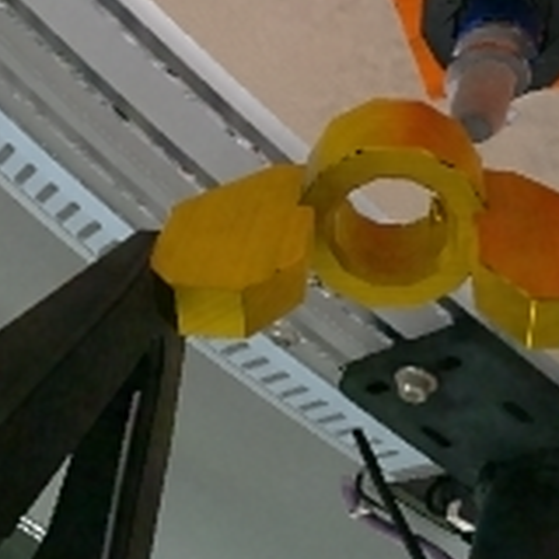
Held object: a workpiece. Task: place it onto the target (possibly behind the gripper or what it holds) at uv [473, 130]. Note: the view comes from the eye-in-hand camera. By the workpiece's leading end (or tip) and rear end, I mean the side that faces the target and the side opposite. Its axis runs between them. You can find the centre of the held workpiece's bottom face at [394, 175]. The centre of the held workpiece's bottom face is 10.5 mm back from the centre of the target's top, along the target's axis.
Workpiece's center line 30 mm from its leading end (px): [387, 318]
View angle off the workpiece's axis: 28°
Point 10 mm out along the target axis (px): [458, 180]
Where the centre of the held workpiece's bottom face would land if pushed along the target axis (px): [414, 124]
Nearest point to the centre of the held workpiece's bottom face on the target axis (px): [457, 182]

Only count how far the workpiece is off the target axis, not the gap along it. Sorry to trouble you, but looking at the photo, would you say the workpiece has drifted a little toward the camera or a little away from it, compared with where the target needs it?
away

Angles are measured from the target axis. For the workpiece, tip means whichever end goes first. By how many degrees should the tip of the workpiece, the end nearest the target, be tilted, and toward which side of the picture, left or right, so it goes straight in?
9° to the right

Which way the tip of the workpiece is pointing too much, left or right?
It points too much to the left.

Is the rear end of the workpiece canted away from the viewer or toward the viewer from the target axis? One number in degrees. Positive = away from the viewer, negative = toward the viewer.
-18

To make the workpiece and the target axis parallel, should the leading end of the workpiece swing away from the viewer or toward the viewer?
Toward
